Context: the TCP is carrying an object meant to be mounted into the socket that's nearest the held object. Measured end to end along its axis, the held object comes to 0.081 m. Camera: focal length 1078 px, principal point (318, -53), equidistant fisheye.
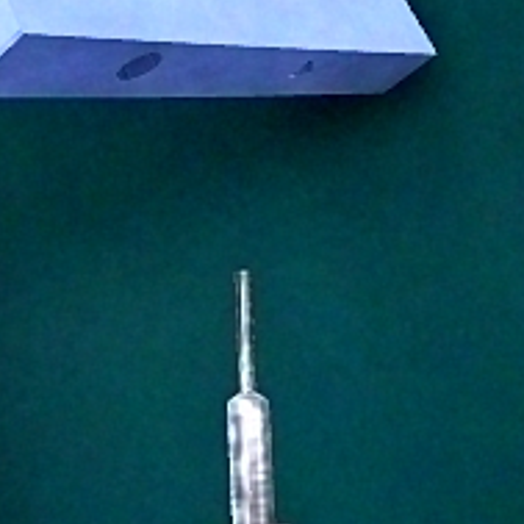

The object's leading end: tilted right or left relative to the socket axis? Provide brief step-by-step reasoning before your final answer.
Leading end at (242, 269)
30 mm back along its center line: (251, 478)
If it were straight, that would be at (341, 454)
The difference has a component of 90.2 px left
At about 7.23 px/mm, that's 90.2 / 7.23 = 12.5 mm
Its back end leans asin(12.5 / 30) = 25° that way, so its leading end points right
Final answer: right
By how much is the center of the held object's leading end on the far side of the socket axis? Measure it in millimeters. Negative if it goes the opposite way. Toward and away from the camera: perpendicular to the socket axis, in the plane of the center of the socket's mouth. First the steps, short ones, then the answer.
Leading end at (242, 269), socket at (139, 66)
Gap along the axis ≈ 34.8 mm
Pushed straight in, it lands at (141, 66)
Its miss has a component of 0.4 px farther from the camera
Scale that way ≈ 2.4 px/mm
Offset = 0.4 / 2.4 = 0.2 mm
Final answer: 0.2
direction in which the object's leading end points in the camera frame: [-0.06, -0.89, 0.46]
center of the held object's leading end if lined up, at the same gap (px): (241, 269)
